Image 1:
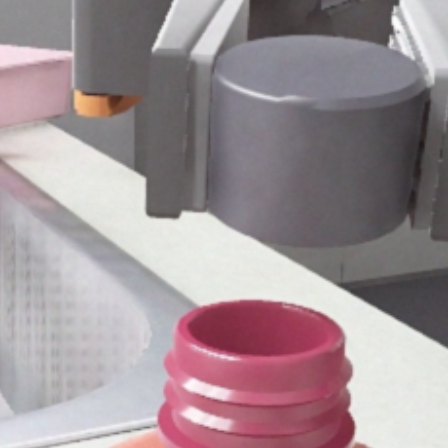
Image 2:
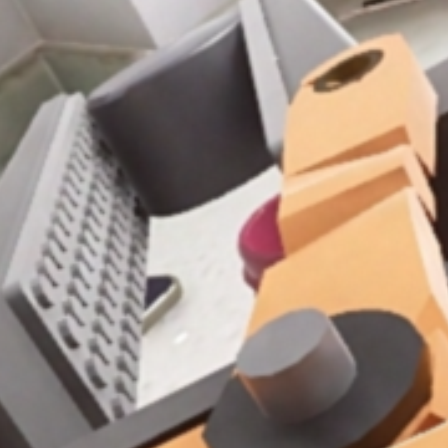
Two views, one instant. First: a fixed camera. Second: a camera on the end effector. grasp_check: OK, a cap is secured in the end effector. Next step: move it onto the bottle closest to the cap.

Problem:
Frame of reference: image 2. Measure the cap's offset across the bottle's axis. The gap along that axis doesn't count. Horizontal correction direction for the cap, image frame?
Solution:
right
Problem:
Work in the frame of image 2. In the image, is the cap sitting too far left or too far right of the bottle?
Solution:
Left
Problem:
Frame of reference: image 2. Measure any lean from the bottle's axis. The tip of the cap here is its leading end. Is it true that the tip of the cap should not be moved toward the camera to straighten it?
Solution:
Yes
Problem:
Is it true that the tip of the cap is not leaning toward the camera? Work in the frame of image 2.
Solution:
No
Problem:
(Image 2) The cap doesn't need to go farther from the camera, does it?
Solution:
Yes, it does.
